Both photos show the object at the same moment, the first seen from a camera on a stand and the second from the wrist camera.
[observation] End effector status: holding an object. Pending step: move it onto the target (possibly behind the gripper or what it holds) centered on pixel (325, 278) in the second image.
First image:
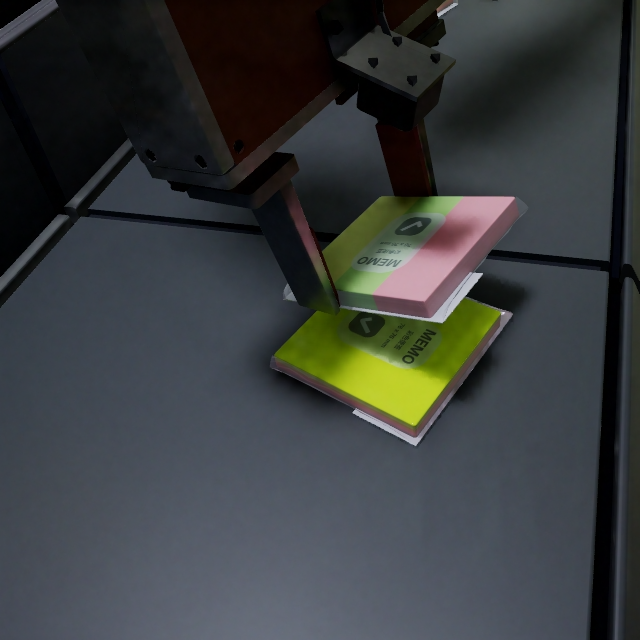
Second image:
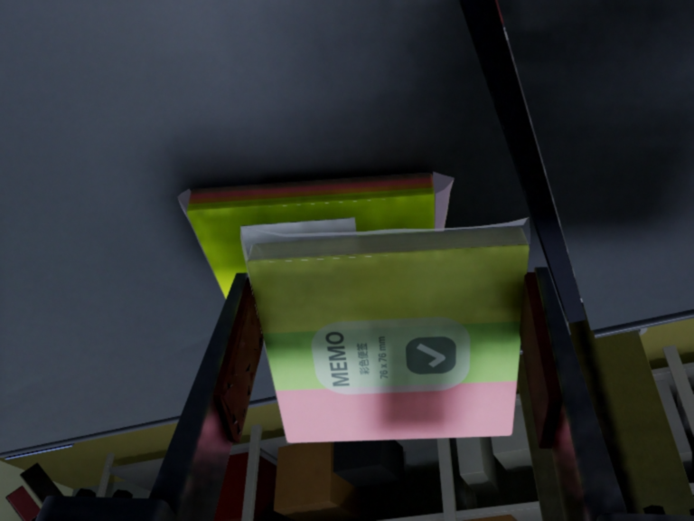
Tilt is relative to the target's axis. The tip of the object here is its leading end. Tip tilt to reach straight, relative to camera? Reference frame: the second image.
17.6° toward the camera.

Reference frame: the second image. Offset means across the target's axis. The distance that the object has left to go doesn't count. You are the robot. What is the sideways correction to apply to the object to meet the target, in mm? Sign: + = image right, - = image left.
-21.6 mm

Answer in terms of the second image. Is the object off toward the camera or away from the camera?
toward the camera

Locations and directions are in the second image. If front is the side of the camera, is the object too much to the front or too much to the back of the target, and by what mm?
Too much to the front, 5.3 mm.

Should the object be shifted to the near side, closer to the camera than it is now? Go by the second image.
No
